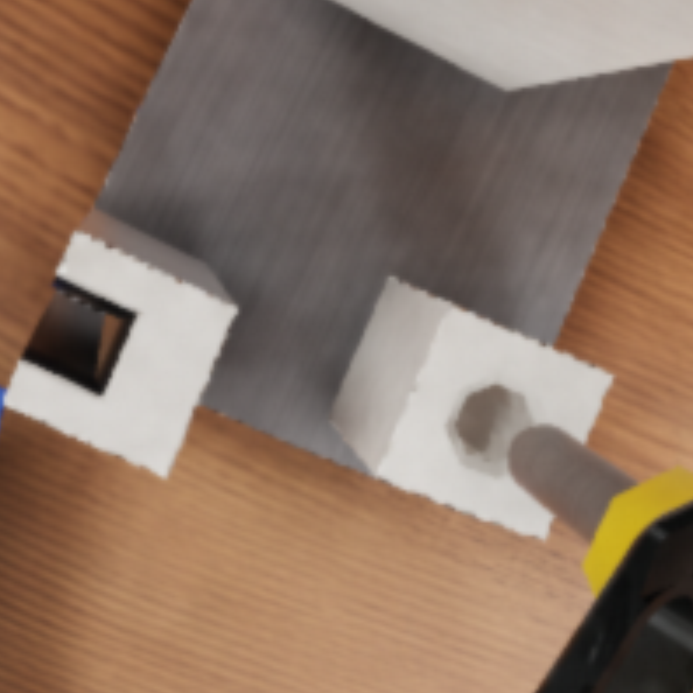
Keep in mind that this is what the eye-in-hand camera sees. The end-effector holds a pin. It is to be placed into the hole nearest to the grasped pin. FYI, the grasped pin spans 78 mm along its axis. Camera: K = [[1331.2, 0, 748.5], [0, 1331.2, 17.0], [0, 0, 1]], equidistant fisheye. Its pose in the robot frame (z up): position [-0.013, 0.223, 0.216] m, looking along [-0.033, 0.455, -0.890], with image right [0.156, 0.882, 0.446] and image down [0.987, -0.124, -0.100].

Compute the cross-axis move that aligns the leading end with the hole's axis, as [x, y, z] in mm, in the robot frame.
[1.4, 1.5, 0.0]

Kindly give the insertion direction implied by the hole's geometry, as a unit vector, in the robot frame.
[0.00, 0.00, -1.00]

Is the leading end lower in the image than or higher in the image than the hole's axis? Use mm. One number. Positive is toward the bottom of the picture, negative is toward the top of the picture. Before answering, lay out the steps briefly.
Leading end at (526, 446), hole at (497, 426)
Gap along the axis ≈ 17.7 mm
Pushed straight in, it lands at (484, 418)
Its miss has a component of 8.4 px toward the top of the picture
Scale that way ≈ 7.72 px/mm
Offset = 8.4 / 7.72 = 1.1 mm
So: -1.1

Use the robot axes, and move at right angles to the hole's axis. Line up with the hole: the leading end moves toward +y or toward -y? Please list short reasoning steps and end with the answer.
Move to the right ≈ 1.7 mm, along [0.17, 0.98, 0.00]
Move toward the bottom of the picture ≈ 1.1 mm, along [0.98, -0.17, 0.00]
y: 1.7 × 0.98 + 1.1 × -0.17 = 1.5 mm
So: +y

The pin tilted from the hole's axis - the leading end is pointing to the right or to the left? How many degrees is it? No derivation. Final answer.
4° left

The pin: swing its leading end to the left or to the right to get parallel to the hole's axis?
right

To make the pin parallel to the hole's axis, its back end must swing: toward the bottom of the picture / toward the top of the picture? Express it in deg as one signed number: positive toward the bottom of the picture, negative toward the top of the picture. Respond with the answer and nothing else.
-5

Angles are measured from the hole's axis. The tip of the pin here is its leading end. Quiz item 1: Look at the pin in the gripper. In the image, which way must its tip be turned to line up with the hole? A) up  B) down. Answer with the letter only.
B

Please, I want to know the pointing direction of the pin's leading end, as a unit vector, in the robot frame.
[-0.10, -0.05, -0.99]

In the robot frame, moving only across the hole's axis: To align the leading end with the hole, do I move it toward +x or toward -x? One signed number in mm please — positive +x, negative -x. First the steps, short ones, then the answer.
Move to the right ≈ 1.7 mm, along [0.17, 0.98, 0.00]
Move toward the bottom of the picture ≈ 1.1 mm, along [0.98, -0.17, 0.00]
x: 1.7 × 0.17 + 1.1 × 0.98 = 1.4 mm
So: 1.4
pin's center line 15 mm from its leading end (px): (577, 486)
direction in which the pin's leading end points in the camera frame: [-0.50, 0.01, 0.87]
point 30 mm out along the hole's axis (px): (575, 478)
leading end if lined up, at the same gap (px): (540, 454)
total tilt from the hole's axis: 6°
